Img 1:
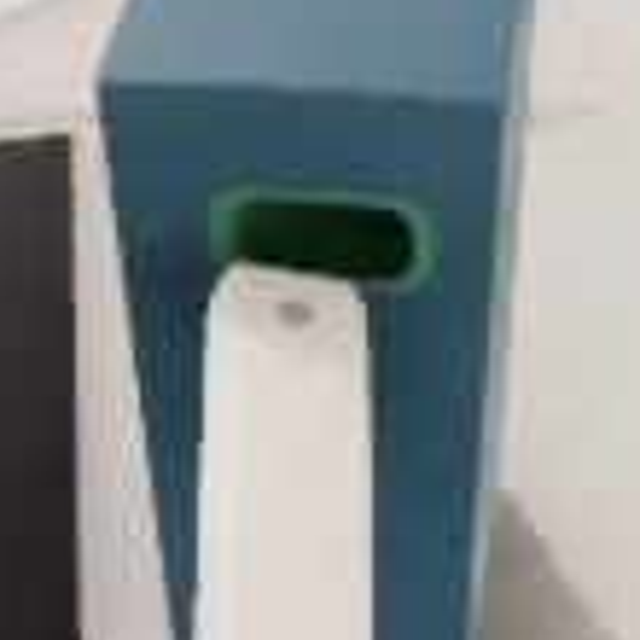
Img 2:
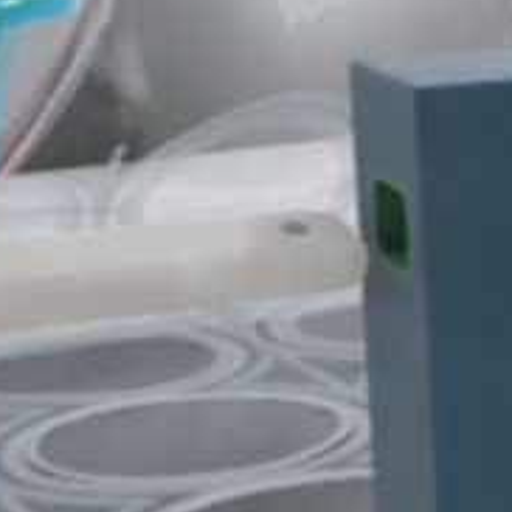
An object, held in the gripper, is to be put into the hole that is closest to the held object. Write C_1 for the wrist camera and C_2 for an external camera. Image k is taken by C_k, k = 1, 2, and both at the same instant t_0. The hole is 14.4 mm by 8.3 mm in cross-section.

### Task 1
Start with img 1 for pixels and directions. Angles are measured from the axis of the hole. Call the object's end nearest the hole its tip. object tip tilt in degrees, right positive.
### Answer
-8.0

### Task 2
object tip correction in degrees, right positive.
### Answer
8.0

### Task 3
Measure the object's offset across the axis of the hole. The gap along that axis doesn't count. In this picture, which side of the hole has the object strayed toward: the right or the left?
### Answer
It has strayed toward the left.

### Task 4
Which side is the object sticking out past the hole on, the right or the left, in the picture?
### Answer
left

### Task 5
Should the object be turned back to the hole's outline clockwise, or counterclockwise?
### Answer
counterclockwise

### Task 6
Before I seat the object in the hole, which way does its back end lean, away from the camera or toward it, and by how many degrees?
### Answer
Toward the camera, by 2.7 degrees.

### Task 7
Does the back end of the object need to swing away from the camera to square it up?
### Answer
Yes

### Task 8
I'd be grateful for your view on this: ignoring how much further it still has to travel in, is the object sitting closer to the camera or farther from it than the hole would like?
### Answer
farther
